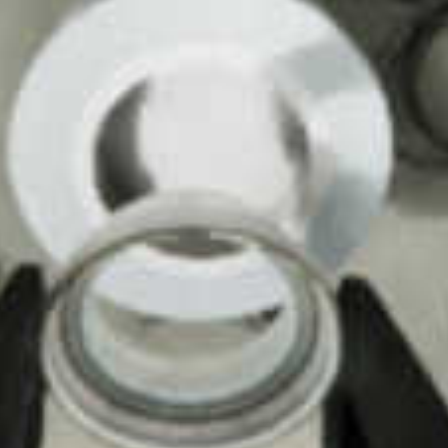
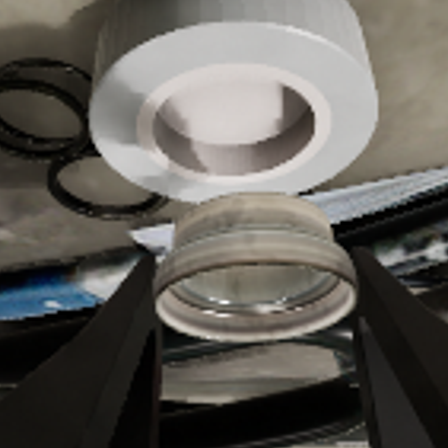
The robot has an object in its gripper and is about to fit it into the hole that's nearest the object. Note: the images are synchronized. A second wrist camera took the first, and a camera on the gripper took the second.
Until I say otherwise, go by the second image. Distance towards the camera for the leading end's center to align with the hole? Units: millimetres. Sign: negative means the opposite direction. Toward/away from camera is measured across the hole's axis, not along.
-5.0
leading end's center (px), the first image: (188, 285)
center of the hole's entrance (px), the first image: (202, 167)
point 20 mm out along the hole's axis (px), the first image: (205, 220)
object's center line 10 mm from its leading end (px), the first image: (189, 326)
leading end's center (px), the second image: (251, 232)
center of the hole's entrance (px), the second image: (234, 130)
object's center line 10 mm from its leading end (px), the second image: (254, 274)
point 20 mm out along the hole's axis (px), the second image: (238, 199)
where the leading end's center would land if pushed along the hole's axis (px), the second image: (244, 117)
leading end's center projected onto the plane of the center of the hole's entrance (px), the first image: (186, 190)
